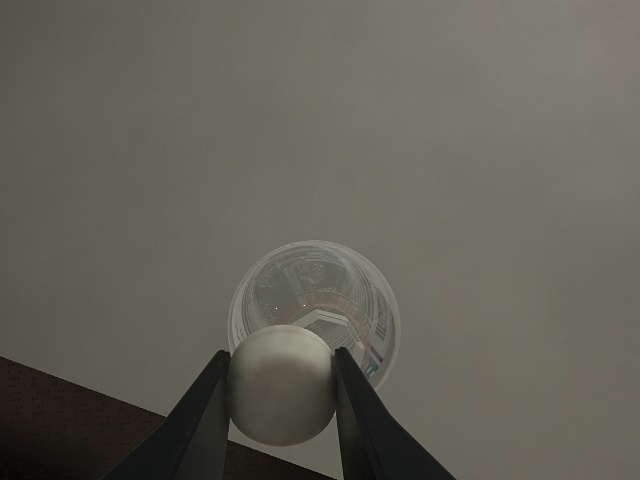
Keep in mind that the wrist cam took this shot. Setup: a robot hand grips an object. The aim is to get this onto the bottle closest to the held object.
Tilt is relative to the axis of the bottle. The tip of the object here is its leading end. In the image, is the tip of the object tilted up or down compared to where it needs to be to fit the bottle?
up
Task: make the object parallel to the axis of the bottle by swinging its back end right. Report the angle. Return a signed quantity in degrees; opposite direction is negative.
0
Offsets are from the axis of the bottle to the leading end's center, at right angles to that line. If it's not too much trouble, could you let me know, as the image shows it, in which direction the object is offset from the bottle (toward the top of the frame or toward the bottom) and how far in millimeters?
Toward the bottom of the frame, 3.1 mm
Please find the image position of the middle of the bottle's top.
[324, 355]
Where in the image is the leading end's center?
[282, 374]
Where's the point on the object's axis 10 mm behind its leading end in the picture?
[282, 396]
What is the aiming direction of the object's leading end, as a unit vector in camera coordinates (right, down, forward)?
[-0.06, -0.28, 0.96]
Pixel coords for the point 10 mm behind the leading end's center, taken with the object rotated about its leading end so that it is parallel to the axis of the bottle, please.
[282, 384]
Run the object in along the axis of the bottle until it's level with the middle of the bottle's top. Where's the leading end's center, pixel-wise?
[283, 367]
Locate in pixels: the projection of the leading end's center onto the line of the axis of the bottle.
[326, 361]
